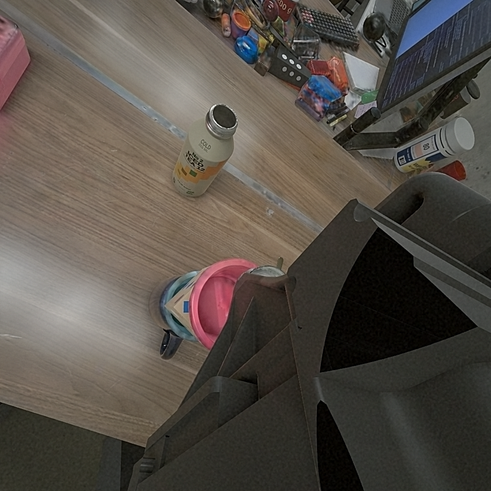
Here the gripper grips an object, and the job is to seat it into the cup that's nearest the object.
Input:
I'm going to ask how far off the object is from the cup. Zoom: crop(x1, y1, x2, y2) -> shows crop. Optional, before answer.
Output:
crop(160, 220, 340, 400)
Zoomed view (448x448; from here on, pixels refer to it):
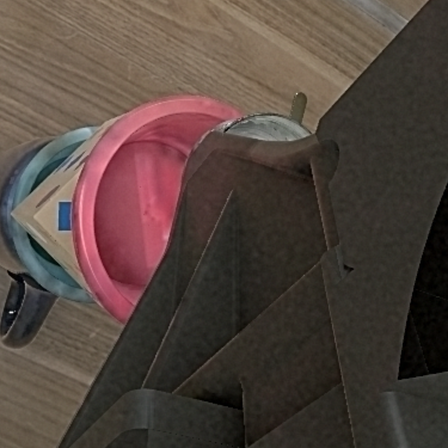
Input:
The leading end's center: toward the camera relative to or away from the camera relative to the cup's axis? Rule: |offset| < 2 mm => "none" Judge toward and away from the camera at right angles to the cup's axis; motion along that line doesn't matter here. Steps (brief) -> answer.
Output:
Leading end at [243, 189], cup at [194, 214]
Gap along the axis ≈ 24.9 mm
Pushed straight in, it lands at [204, 190]
Its miss has a component of 9.5 px away from the camera
Scale that way ≈ 3.09 px/mm
Offset = 9.5 / 3.09 = 3.1 mm
Answer: away
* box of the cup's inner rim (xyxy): [94, 112, 282, 323]
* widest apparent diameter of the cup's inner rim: 211 px
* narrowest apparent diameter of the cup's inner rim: 187 px
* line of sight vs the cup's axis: 24 deg
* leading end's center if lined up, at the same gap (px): [233, 216]
